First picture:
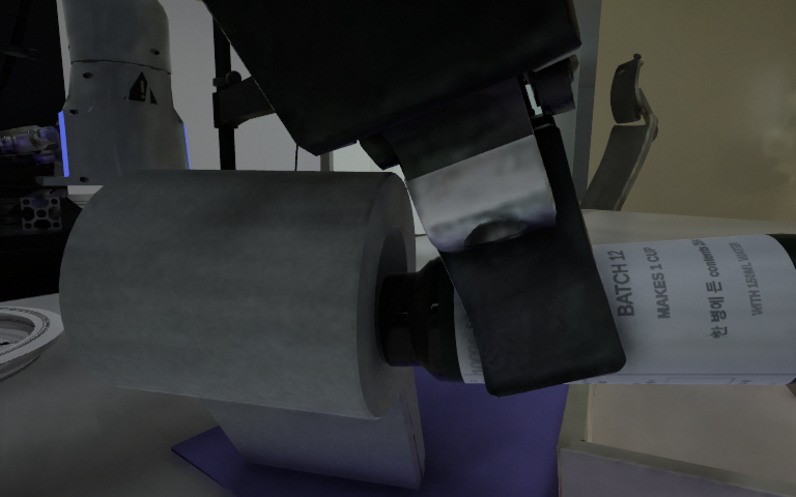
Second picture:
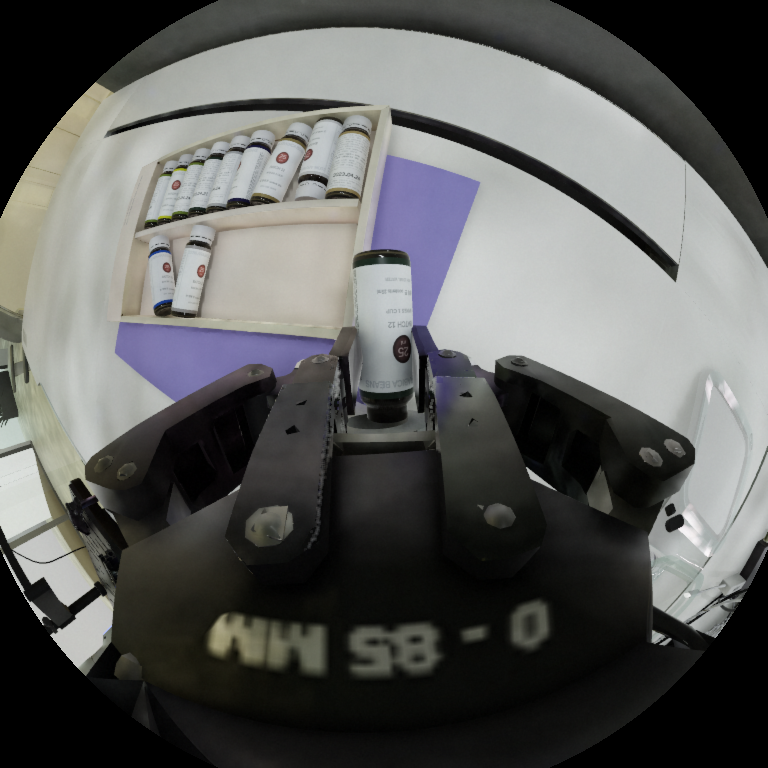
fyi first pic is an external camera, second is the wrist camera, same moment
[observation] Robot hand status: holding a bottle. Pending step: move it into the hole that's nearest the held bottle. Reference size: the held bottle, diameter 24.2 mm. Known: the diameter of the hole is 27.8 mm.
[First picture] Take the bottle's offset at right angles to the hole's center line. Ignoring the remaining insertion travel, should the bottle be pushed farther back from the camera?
Yes.
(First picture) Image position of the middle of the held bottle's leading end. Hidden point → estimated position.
(392, 319)
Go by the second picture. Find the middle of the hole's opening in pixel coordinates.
(376, 420)
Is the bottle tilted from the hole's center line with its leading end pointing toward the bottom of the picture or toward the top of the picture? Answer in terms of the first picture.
Down
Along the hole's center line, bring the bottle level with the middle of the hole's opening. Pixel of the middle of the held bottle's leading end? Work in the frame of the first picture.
(387, 319)
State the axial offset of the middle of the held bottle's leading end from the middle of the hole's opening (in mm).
1 mm
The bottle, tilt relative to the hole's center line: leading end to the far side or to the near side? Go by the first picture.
Far side
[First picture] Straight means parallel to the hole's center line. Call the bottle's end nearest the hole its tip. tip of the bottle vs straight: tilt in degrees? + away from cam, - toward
+3.1°
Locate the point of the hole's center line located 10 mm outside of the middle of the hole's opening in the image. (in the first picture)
(441, 297)
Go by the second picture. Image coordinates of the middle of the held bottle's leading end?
(387, 415)
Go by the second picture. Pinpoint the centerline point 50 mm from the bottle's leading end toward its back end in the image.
(382, 301)
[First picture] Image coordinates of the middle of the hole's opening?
(392, 293)
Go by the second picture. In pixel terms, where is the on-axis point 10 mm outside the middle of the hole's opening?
(374, 397)
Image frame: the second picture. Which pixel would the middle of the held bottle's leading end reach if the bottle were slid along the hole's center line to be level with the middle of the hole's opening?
(387, 418)
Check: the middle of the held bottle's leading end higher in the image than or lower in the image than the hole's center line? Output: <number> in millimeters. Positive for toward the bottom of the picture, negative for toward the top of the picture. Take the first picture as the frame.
5
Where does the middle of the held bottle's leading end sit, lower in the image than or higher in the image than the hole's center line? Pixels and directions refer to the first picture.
Lower
